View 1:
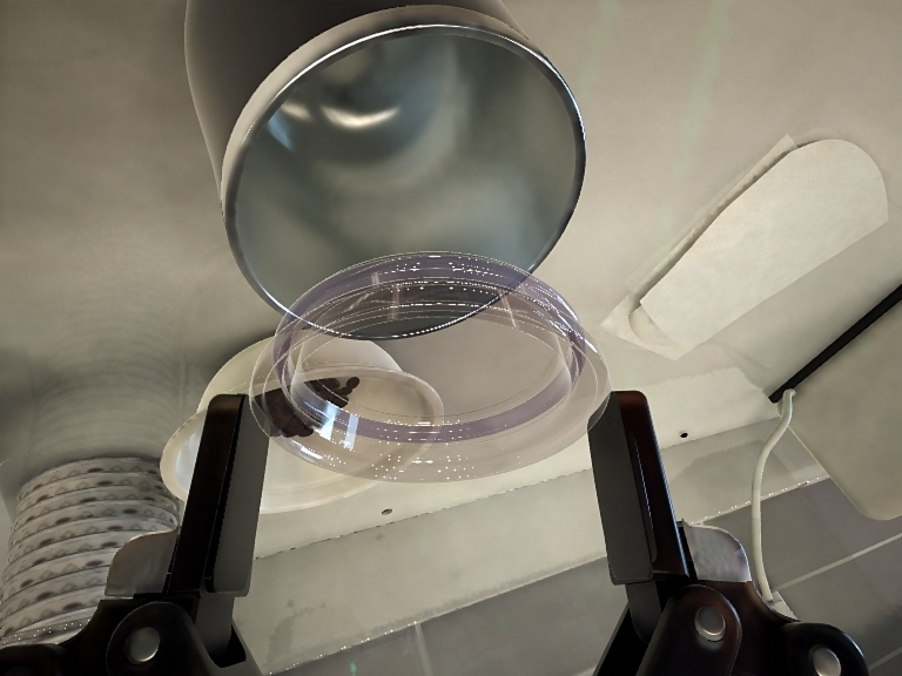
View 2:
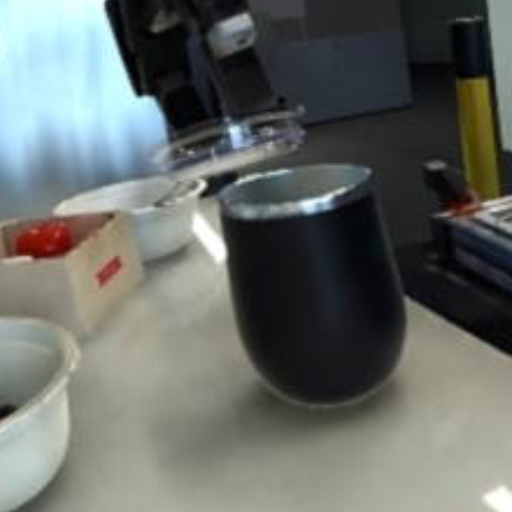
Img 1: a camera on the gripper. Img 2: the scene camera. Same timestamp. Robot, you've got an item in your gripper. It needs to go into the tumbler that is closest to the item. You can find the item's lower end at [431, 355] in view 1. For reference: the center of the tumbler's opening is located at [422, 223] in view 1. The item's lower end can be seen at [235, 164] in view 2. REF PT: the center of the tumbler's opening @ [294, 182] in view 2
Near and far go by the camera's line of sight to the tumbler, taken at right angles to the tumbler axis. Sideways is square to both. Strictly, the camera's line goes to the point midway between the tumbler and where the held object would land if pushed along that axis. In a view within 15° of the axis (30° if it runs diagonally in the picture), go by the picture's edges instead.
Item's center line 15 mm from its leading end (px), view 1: [433, 409]
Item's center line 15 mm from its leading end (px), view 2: [226, 133]
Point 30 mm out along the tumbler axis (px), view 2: [284, 122]
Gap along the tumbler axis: 15 mm
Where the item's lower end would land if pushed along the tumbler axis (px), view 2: [241, 195]
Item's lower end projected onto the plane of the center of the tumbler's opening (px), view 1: [414, 311]
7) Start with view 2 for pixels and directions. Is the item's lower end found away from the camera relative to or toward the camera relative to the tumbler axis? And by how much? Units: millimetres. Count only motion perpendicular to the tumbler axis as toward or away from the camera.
Toward, 9 mm
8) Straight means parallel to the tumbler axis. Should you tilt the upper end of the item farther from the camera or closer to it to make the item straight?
closer
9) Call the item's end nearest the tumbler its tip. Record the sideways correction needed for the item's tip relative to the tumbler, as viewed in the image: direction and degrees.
Left, 7°
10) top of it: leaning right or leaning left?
left
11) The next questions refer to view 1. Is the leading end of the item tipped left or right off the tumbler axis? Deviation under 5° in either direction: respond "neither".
Right
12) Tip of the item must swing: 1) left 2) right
1
